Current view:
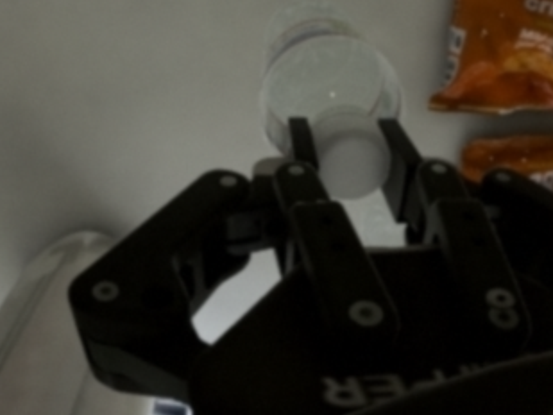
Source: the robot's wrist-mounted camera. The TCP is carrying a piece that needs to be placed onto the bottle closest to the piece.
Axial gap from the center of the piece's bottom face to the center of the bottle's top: 6.2 mm
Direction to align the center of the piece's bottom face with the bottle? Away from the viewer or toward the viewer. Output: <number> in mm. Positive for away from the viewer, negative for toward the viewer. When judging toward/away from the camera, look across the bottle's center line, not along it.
2.0
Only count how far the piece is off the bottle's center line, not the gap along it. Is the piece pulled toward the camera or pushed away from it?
pulled
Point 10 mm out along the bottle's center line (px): [347, 156]
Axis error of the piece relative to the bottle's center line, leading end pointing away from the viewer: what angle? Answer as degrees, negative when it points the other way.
-2
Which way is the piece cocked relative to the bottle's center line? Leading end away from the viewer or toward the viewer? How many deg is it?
Toward, 2°
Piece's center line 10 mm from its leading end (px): [348, 160]
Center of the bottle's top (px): [343, 144]
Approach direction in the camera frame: [0.02, -0.34, 0.94]
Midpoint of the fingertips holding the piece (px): [340, 140]
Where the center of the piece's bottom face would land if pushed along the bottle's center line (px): [341, 139]
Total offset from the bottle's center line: 2.0 mm
